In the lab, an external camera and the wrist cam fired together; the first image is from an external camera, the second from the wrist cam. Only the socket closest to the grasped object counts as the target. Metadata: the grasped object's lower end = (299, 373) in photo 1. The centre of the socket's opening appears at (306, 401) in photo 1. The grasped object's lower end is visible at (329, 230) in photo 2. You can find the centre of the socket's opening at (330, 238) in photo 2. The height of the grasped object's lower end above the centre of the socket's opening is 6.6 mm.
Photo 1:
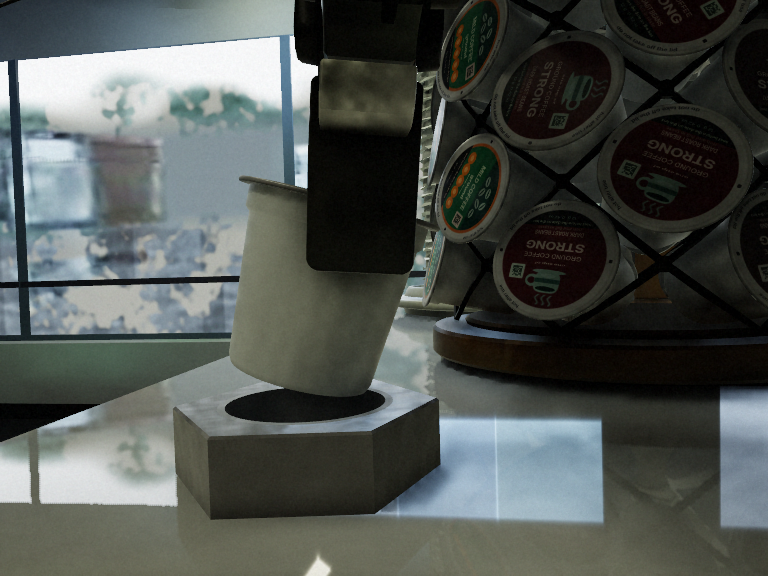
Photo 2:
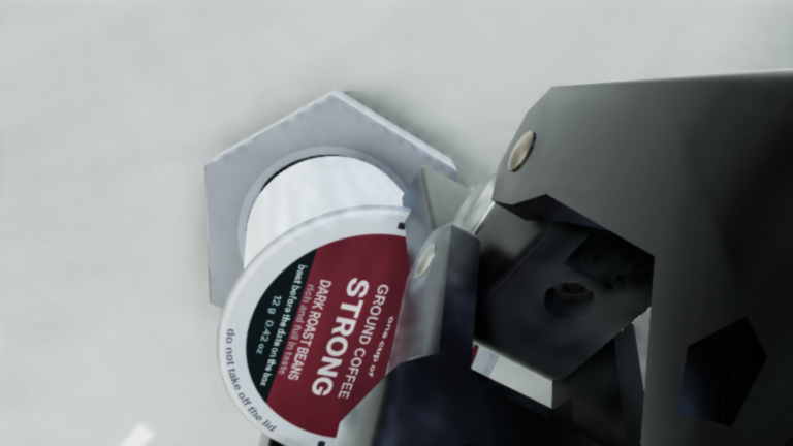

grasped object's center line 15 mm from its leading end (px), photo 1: (313, 316)
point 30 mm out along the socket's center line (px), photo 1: (302, 281)
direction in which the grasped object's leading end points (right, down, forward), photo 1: [-0.25, 0.97, 0.08]
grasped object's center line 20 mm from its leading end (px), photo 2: (344, 273)
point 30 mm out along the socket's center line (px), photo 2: (321, 280)
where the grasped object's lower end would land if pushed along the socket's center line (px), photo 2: (331, 223)
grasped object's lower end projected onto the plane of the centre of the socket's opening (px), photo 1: (300, 399)
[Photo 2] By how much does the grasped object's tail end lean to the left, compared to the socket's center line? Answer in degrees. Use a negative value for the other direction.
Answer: -14
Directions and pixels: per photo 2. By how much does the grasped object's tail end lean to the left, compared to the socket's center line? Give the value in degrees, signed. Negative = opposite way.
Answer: -14
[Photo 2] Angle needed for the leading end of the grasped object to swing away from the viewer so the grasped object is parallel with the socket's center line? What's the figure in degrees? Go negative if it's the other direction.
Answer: +7
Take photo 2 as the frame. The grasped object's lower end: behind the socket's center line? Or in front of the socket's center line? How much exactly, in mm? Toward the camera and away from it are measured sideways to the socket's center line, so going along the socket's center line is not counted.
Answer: in front, 3.6 mm
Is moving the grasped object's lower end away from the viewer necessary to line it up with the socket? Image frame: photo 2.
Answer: yes
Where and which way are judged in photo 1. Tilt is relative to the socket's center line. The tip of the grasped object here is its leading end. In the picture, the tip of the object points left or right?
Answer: left
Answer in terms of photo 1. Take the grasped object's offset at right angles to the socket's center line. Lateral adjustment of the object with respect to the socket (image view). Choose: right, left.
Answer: Right
